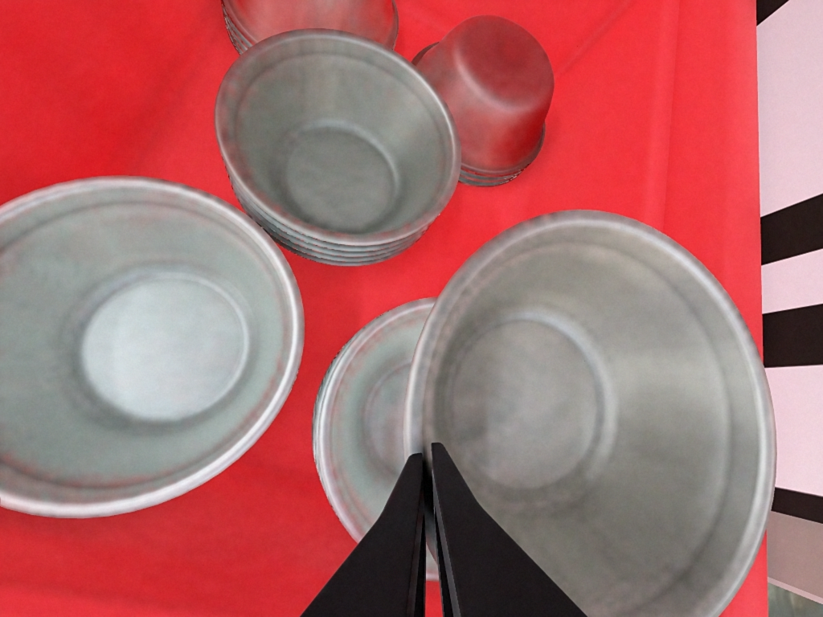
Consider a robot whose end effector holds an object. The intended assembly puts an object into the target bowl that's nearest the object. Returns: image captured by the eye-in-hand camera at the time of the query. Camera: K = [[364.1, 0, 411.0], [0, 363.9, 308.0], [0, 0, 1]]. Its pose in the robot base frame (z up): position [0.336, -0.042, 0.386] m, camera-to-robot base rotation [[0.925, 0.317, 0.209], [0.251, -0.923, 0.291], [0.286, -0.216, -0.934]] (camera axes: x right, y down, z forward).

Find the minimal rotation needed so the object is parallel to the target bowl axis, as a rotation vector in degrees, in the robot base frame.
[-5, 0, 0]
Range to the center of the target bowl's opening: 21.1 cm

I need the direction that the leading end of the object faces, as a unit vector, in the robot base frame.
[0.01, 0.08, -1.00]
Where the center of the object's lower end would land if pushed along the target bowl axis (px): x=489, y=400
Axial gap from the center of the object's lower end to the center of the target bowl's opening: 36.2 mm
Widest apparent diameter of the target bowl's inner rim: 262 px
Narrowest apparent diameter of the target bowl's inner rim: 231 px
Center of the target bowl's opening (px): x=457, y=426

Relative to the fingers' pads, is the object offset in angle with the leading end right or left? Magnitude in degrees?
17° left

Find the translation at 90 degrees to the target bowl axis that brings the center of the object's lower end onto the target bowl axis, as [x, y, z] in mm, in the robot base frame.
[-15.8, -18.5, 0.0]
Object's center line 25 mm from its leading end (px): x=560, y=408
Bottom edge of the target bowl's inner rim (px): x=446, y=568

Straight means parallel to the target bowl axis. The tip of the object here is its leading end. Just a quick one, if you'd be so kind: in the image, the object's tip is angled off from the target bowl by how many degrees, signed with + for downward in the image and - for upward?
-5°

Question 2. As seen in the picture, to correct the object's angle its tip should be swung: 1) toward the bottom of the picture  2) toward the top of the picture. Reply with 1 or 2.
1

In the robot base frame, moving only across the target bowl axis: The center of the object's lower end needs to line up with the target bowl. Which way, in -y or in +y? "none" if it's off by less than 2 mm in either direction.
-y

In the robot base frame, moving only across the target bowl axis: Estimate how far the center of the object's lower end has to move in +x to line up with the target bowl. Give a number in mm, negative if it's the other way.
-15.8

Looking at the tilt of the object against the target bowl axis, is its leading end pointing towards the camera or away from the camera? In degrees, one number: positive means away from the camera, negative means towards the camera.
1

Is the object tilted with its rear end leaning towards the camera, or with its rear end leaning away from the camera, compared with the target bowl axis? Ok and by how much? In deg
1° towards
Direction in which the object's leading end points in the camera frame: [-0.26, 0.14, 0.96]

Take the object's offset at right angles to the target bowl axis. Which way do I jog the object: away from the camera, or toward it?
toward

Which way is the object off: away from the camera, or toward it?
away
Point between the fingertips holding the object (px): x=427, y=463
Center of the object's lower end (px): x=526, y=402
